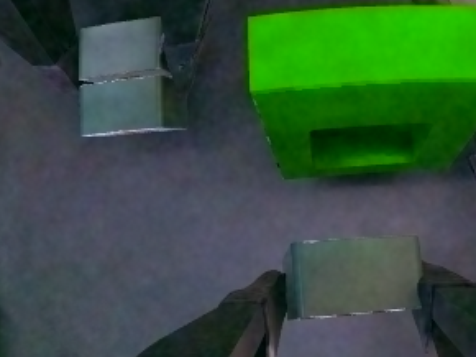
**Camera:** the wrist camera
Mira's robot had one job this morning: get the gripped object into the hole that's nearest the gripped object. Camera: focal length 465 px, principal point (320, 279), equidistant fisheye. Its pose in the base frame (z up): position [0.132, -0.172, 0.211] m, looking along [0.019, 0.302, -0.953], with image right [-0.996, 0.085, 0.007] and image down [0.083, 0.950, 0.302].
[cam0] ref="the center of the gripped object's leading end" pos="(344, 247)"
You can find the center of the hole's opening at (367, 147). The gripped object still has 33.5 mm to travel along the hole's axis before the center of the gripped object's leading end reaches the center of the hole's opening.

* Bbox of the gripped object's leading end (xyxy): [281, 233, 420, 260]
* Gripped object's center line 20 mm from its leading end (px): (350, 311)
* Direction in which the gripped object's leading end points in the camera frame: [-0.09, -0.99, 0.08]
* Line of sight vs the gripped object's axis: 82°
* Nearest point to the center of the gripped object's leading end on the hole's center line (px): (378, 246)
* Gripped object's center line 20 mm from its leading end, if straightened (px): (350, 311)
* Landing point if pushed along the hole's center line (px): (335, 147)
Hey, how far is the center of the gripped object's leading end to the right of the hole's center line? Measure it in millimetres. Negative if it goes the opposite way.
-10.7
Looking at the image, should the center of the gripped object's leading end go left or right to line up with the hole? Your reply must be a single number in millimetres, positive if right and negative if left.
10.7
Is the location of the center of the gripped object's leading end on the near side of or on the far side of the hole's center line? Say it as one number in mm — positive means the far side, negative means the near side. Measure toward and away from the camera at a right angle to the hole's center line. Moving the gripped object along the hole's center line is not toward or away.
-3.2
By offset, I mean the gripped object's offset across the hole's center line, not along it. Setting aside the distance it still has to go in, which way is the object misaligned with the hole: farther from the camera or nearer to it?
Nearer
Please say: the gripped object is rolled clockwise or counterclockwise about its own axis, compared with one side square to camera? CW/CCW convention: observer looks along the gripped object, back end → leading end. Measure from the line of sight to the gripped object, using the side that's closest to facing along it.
Clockwise
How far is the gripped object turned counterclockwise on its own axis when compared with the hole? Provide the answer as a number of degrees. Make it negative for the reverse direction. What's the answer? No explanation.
-11
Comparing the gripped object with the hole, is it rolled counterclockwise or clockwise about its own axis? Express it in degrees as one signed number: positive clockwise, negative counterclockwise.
11
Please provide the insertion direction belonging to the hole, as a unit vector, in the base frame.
[0.00, -0.93, -0.38]
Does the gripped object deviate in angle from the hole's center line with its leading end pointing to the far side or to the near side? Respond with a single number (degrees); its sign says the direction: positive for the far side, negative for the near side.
0
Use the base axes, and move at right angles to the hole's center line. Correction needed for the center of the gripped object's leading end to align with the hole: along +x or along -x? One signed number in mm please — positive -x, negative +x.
10.9
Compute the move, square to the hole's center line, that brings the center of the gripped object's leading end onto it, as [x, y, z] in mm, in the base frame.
[-10.9, 0.9, -2.2]
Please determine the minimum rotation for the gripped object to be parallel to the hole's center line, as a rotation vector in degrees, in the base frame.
[0, 0, -1]
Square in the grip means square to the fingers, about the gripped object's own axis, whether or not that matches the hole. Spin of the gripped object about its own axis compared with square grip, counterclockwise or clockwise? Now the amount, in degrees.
Clockwise, 10°
